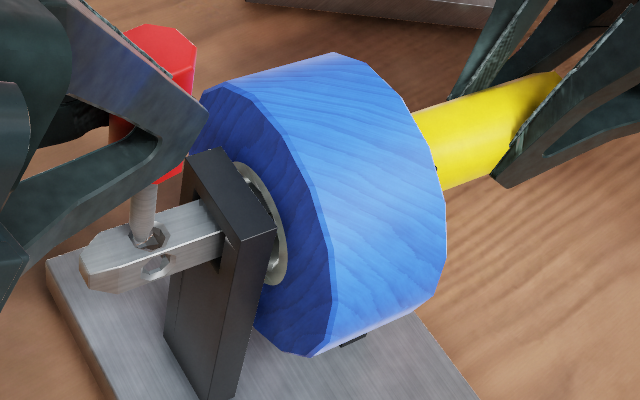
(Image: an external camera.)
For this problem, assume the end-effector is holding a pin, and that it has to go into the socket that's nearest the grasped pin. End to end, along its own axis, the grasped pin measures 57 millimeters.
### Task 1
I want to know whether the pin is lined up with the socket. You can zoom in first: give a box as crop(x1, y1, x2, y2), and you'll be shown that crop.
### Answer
crop(90, 180, 200, 290)
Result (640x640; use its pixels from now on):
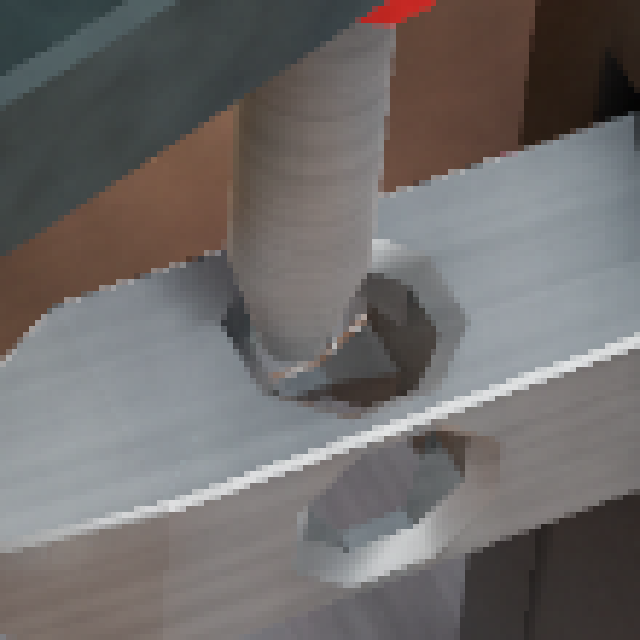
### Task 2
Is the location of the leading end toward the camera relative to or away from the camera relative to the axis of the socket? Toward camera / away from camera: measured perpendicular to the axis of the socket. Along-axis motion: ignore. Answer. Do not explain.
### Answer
toward
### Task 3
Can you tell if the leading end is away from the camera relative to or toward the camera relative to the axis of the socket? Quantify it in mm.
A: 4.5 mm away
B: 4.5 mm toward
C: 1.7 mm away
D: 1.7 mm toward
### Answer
D
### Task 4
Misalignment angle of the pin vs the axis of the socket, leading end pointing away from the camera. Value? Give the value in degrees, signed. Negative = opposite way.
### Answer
-1
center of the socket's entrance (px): (346, 322)
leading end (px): (292, 342)
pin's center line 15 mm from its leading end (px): (312, 95)
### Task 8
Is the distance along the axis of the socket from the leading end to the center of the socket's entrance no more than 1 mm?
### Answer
yes
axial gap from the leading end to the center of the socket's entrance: 0.7 mm
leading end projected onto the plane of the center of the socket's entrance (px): (291, 353)
